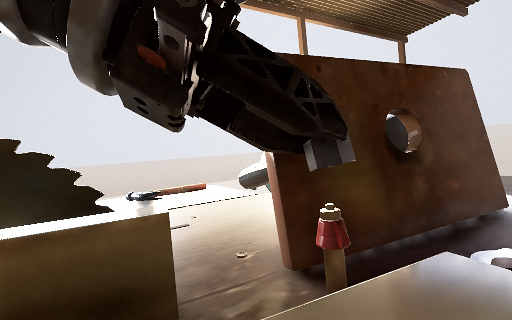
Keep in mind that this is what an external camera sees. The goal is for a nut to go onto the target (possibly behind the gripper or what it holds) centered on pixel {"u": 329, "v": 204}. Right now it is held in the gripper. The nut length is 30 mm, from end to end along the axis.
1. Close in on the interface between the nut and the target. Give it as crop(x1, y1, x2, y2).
crop(270, 110, 390, 230)
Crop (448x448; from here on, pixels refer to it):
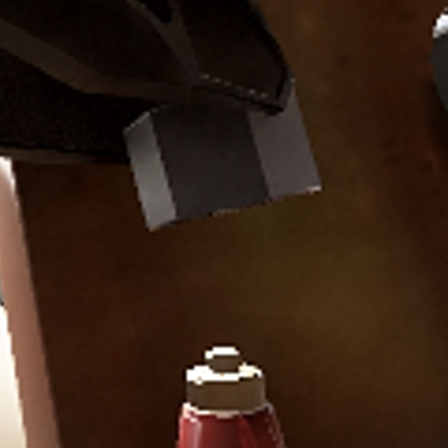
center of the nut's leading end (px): (232, 210)
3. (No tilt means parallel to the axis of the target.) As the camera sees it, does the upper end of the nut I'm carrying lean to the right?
No
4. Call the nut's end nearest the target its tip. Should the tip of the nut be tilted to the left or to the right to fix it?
The tip should be tilted to the left.
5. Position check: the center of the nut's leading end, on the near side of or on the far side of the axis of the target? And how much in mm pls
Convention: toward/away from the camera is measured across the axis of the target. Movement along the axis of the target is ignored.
Can't tell exactly from this view: probably between 10.0 mm to the near side and 2.0 mm to the far side. I'd look again from closer, or from another side.
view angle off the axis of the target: 78°
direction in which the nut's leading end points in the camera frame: [0.23, 0.97, -0.12]
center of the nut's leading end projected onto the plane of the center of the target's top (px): (245, 352)
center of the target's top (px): (222, 351)
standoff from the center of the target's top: 20.9 mm
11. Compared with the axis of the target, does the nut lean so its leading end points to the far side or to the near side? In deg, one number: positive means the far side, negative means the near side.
-5
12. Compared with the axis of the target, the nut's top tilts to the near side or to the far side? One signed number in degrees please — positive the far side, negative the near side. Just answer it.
+5
